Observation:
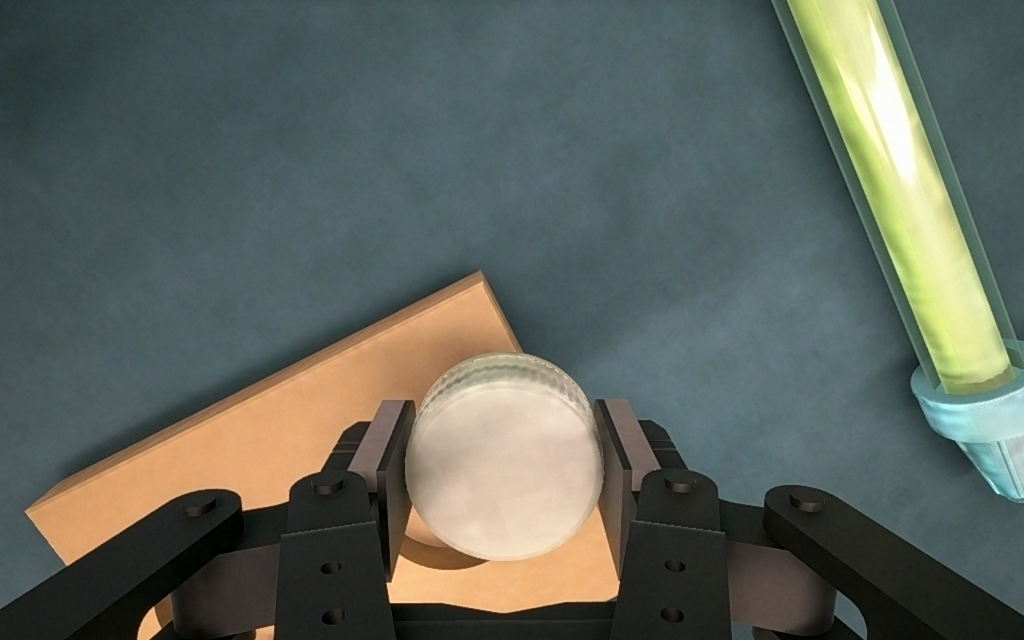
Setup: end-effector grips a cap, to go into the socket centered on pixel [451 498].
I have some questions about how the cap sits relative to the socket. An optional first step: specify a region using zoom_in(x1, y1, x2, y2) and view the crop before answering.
zoom_in(260, 80, 820, 640)
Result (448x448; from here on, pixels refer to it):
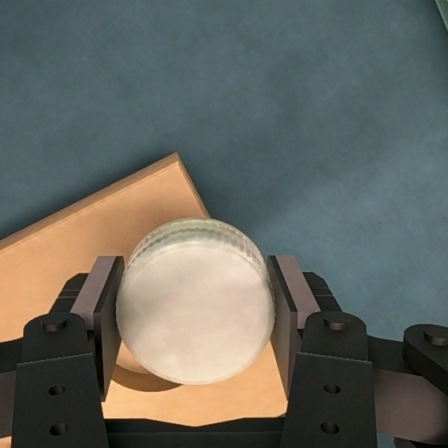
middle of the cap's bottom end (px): [196, 286]
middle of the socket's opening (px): [153, 334]
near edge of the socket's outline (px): [149, 273]
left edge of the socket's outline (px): [87, 339]
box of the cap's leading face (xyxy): [123, 216, 268, 352]
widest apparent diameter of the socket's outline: 131 px
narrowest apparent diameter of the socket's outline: 118 px
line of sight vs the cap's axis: 23°
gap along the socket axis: 23.8 mm
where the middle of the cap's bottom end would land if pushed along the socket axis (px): [191, 257]
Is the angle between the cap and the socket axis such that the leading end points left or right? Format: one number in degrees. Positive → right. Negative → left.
5
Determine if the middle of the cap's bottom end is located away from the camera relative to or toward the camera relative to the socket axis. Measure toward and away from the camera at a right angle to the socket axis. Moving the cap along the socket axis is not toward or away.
toward
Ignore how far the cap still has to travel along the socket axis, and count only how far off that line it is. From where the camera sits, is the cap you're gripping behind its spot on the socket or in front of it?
In front
